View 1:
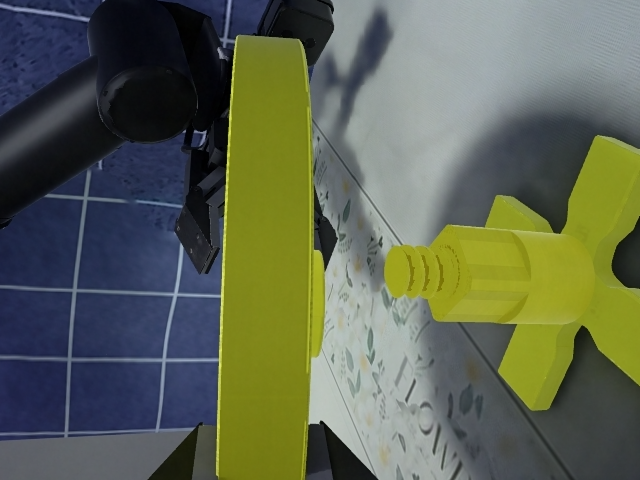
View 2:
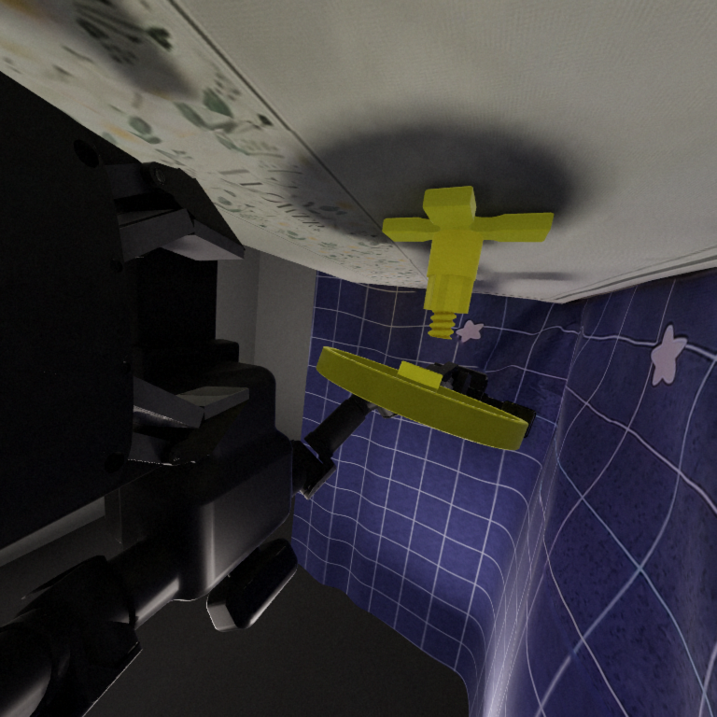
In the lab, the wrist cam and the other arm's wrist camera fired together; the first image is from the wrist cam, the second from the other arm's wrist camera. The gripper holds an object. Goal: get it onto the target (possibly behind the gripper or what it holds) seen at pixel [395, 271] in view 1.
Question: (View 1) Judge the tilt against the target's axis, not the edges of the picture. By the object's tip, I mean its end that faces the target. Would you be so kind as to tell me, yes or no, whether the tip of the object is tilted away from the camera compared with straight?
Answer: No

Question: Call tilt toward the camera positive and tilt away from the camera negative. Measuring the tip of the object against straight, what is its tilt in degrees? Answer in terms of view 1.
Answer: +15°

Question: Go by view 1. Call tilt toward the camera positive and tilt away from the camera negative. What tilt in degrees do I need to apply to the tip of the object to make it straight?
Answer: -15°

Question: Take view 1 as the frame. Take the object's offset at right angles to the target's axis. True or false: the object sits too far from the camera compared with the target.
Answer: True

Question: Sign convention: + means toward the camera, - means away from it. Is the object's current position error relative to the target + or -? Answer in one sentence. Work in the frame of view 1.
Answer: The error is -.

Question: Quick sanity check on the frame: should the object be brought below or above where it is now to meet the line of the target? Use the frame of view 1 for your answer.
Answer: Above

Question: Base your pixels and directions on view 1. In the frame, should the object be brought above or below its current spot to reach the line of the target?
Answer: Above

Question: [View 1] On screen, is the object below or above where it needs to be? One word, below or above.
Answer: below
